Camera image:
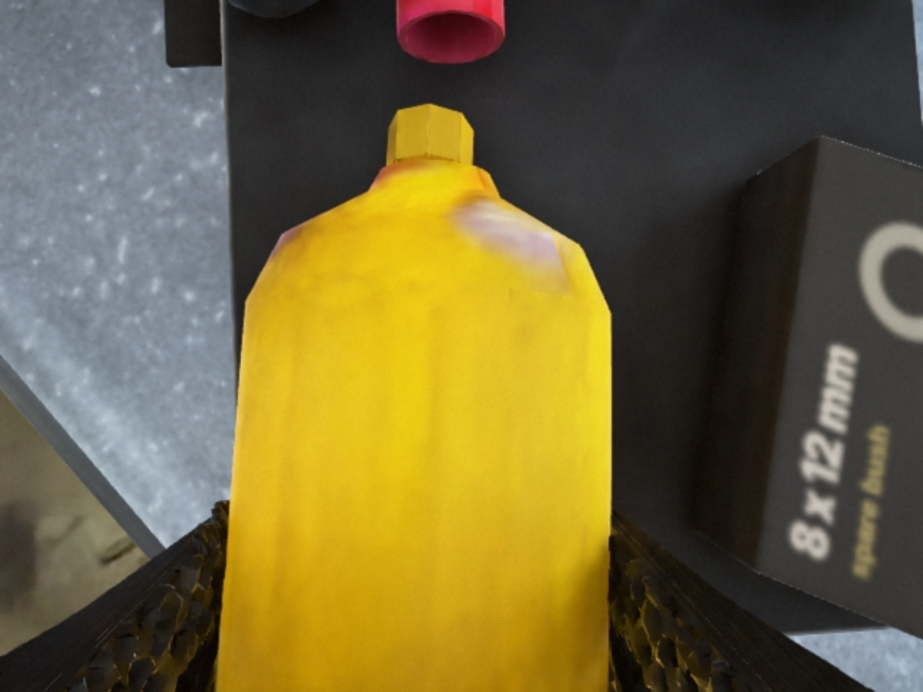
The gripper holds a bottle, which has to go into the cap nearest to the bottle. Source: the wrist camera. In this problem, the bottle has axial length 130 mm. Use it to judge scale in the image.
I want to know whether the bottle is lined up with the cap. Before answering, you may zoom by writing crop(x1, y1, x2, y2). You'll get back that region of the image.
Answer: crop(230, 0, 730, 500)
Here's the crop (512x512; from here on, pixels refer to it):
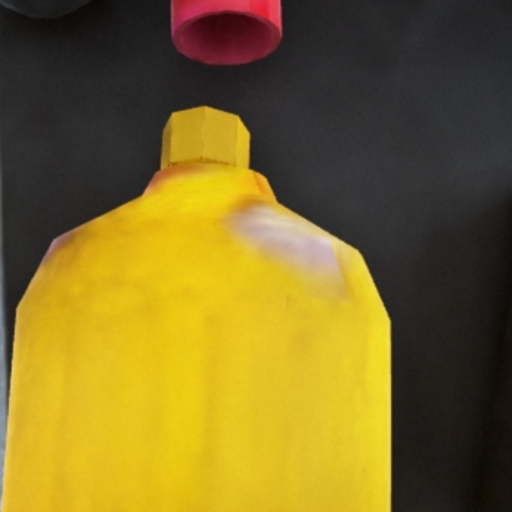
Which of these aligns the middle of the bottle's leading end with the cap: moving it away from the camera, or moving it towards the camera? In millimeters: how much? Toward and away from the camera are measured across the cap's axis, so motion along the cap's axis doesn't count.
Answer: 3 mm away
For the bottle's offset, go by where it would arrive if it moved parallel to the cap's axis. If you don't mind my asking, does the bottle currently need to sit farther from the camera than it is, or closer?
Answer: farther
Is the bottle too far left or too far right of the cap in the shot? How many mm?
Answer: Left, 4 mm
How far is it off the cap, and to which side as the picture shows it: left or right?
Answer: 4 mm to the left
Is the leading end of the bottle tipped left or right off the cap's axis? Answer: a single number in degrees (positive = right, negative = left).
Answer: 2.8
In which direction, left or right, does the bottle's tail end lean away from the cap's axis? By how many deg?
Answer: 2.8° left
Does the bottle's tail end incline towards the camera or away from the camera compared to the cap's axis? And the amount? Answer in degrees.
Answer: 11.7° towards
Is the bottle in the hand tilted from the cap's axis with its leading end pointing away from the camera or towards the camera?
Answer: Away
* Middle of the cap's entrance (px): (226, 39)
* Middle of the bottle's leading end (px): (206, 132)
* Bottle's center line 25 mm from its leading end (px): (199, 267)
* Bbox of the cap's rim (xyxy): [180, 12, 273, 61]
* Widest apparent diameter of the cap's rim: 92 px
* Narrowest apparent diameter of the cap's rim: 49 px
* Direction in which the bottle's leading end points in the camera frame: [0.04, -0.99, 0.16]
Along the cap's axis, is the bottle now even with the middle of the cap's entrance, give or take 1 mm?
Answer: No
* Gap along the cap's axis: 18 mm
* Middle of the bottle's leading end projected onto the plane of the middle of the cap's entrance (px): (205, 30)
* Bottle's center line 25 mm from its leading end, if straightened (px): (207, 273)
